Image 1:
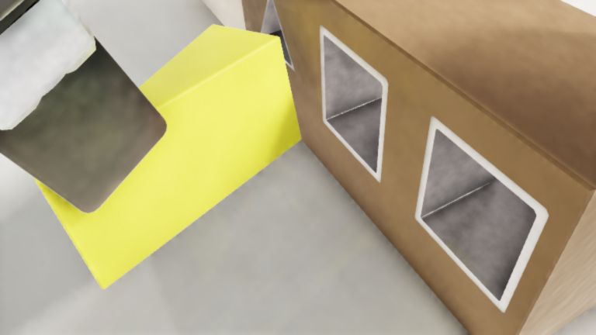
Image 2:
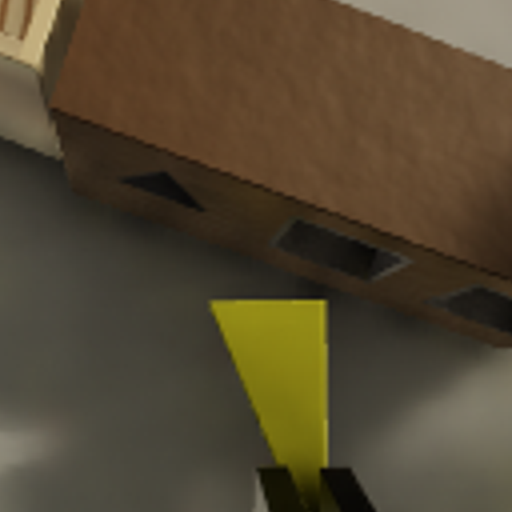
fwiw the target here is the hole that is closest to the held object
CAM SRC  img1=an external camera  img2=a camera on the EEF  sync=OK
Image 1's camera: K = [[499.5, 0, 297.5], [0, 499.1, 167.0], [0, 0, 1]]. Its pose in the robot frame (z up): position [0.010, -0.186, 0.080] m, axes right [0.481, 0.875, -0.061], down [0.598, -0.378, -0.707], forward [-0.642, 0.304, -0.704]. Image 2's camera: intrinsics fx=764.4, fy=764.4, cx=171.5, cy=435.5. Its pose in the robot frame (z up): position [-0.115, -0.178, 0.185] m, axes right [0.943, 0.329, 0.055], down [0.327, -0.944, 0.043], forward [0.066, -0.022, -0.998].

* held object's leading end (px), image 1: [257, 81]
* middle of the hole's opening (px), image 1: [350, 105]
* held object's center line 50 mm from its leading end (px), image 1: [84, 186]
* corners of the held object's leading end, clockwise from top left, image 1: [212, 23], [280, 35], [302, 139], [240, 117]
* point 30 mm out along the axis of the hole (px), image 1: [249, 145]
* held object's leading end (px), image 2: [267, 310]
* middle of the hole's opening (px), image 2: [334, 252]
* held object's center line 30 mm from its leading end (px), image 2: [267, 437]
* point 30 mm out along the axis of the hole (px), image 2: [294, 366]
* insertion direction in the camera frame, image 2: [0.33, -0.94, -0.02]
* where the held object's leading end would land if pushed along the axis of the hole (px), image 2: [297, 227]
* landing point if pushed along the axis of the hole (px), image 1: [326, 56]

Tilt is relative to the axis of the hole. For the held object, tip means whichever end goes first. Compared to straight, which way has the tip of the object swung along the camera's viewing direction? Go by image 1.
Away from the camera

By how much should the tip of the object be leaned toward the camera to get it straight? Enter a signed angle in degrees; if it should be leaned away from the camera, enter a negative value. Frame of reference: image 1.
16°

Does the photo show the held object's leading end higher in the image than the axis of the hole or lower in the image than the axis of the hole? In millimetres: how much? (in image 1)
higher, 14.4 mm

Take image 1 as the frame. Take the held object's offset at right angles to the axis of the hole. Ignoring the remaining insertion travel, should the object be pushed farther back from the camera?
No.

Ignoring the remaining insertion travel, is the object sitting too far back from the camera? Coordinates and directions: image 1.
Yes.

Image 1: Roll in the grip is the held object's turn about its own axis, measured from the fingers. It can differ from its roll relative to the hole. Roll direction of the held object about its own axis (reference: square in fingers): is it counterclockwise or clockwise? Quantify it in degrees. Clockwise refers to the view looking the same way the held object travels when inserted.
counterclockwise, 8°

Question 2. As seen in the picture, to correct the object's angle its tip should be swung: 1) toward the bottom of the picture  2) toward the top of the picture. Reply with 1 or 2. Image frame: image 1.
1

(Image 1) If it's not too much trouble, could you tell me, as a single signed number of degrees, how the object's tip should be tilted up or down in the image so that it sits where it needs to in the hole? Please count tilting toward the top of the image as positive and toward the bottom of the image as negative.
-10°

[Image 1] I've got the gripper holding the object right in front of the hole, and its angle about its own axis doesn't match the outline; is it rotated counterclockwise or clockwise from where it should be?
It's rotated 12° counterclockwise from where it should be.
